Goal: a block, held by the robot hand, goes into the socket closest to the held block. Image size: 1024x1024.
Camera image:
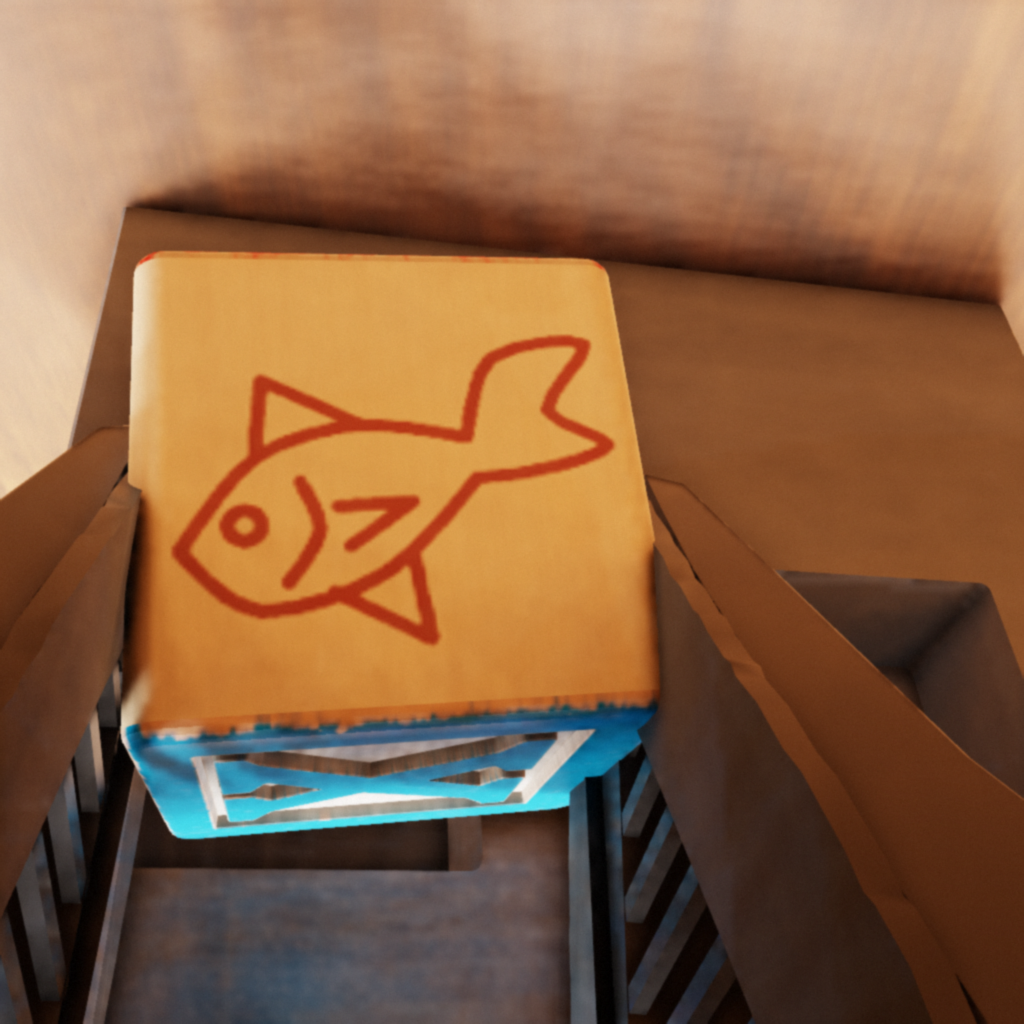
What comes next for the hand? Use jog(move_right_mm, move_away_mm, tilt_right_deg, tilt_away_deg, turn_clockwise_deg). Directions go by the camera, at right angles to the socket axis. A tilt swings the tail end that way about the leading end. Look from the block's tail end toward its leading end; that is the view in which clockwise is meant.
jog(-5.2, -0.2, 0, 12, 5)
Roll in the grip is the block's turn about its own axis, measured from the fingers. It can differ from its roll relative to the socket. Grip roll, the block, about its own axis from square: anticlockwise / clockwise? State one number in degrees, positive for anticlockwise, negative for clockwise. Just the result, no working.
+7
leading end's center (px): x=366, y=634
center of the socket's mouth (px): x=295, y=688
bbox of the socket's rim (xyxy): [71, 529, 483, 871]
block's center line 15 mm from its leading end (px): x=380, y=562
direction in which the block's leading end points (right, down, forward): [-0.18, 0.42, 0.89]
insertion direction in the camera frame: [-0.19, 0.60, 0.78]
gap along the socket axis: 9.8 mm
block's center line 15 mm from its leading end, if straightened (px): x=386, y=522
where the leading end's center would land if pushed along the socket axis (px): x=356, y=693
